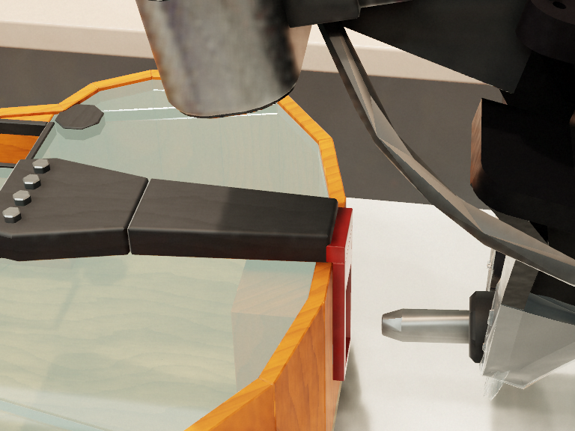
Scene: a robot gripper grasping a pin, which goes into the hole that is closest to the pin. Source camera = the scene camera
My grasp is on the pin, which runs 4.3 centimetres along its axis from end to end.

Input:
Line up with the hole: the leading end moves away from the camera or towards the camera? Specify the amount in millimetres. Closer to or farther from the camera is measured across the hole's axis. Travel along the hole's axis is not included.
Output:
Can't tell exactly from this view: somewhere between 1 mm towards and 14 mm away. A closer look or another angle would help.
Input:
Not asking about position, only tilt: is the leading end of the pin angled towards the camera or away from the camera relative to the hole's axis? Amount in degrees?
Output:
3° away
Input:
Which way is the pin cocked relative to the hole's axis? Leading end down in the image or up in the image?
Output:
Down
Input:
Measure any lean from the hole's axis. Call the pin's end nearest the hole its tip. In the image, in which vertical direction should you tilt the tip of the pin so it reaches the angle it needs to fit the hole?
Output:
Up
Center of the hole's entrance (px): (347, 315)
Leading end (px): (382, 324)
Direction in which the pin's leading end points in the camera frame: [-0.99, -0.01, 0.17]
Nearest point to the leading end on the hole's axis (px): (383, 318)
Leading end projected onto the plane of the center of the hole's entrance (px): (345, 321)
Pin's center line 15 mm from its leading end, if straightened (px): (444, 330)
